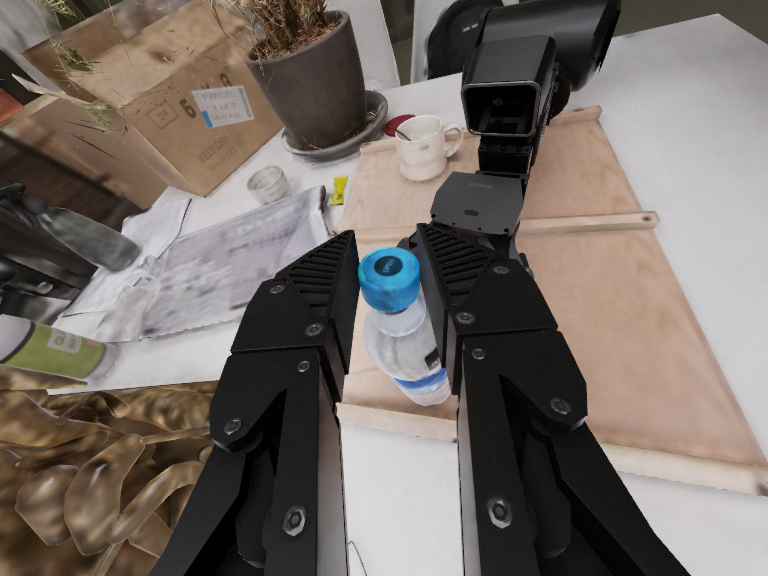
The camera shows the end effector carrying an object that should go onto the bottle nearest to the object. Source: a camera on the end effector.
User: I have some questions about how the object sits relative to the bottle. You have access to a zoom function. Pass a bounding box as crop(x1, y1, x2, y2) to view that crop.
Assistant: crop(340, 250, 440, 350)
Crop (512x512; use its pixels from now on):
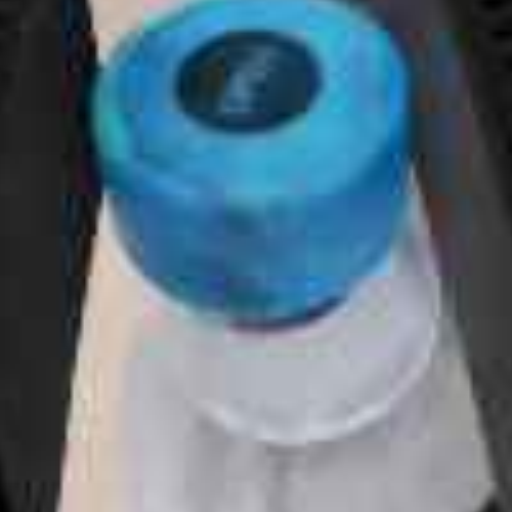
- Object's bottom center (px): [259, 197]
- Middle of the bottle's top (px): [271, 243]
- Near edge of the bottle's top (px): [311, 338]
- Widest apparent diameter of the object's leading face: 297 px
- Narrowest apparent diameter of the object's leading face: 226 px
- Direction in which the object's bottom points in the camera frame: [0.09, 0.65, 0.76]
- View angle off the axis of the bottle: 32°
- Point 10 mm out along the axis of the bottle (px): [251, 196]
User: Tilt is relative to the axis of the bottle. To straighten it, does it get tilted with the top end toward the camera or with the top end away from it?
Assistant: Top toward
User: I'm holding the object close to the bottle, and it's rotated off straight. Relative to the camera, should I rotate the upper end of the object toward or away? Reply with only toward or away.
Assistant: toward
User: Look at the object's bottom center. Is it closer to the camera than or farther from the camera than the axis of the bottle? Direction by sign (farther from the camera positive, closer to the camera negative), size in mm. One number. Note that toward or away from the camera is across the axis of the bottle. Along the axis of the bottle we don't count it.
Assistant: +1
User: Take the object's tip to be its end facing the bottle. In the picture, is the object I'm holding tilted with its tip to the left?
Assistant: Yes
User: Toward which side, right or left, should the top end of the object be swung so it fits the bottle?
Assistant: left
